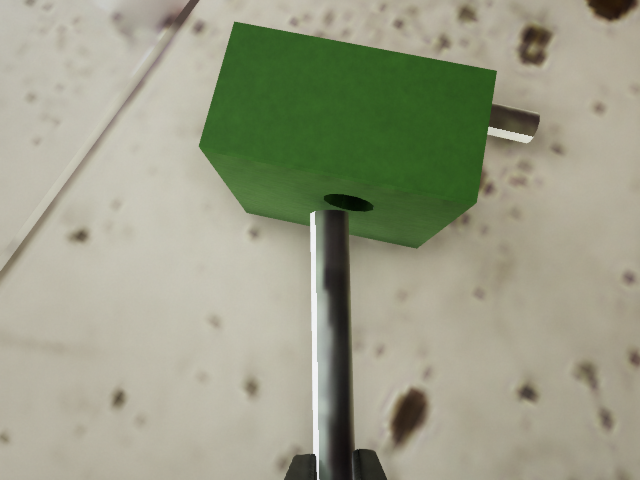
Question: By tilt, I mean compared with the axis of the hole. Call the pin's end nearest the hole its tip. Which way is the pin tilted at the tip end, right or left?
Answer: Left

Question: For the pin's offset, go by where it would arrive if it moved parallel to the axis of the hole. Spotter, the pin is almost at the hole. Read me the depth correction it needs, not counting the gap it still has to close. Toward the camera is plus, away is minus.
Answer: +5 mm

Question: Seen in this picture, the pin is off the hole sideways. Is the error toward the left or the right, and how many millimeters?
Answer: Toward the left, 4 mm
